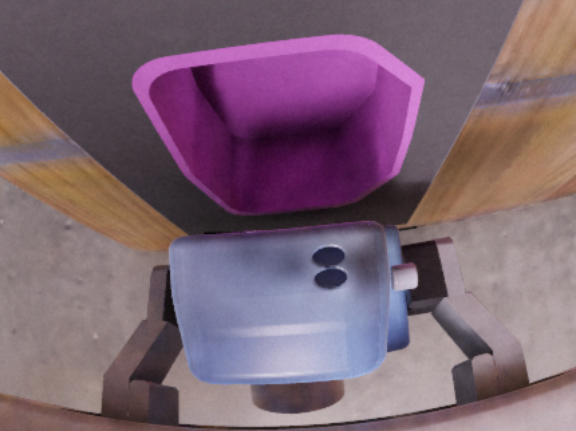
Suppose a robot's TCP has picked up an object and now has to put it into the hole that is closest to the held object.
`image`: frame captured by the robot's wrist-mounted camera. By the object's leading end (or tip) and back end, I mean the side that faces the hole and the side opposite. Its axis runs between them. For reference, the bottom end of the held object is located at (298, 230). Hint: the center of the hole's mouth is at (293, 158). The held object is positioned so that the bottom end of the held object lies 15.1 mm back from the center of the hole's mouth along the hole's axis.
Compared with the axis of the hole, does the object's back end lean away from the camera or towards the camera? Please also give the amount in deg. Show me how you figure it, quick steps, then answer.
If it were straight, the object would be seen about 76° from end-on
It's seen about 88° from end-on
Its back end leans 88 - 76 = 12° away from the camera, so its leading end points towards the camera
So: away, 12 deg

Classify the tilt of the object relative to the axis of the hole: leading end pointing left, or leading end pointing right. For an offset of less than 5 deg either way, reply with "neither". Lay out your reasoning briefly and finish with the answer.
Leading end at (298, 230)
50 mm back along its center line: (313, 398)
If it were straight, that would be at (313, 408)
The difference has a component of 1.6 px right
At about 3.73 px/mm, that's 1.6 / 3.73 = 0.4 mm
Its back end leans asin(0.4 / 50) = 0° that way
So: neither

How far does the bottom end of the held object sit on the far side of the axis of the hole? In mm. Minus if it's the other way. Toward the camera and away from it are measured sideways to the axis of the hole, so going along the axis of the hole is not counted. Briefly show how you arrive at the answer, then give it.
Leading end at (298, 230), hole at (293, 158)
Gap along the axis ≈ 15.1 mm
Pushed straight in, it lands at (294, 181)
Its miss has a component of 22.2 px away from the camera
Scale that way ≈ 1.39 px/mm
Offset = 22.2 / 1.39 = 16.0 mm
So: 16.0

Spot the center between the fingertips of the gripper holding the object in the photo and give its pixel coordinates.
(301, 259)

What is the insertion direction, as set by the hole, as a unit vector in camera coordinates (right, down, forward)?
[-0.07, -0.85, 0.52]

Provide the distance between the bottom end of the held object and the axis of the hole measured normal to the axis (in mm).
16.0 mm
